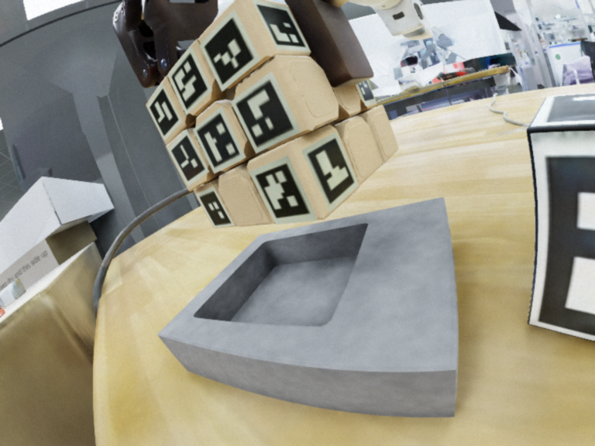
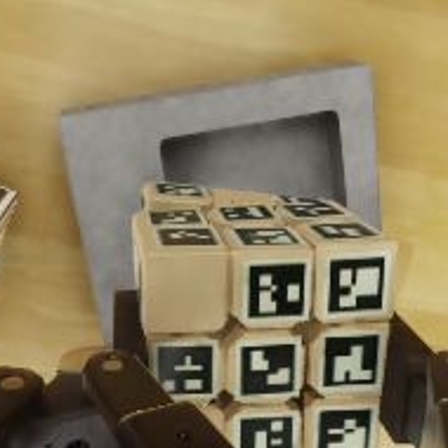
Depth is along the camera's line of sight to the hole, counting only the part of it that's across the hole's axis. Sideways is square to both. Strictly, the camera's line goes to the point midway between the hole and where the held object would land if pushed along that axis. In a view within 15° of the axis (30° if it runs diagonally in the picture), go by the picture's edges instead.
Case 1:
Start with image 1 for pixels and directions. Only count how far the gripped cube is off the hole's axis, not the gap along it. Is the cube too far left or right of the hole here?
right
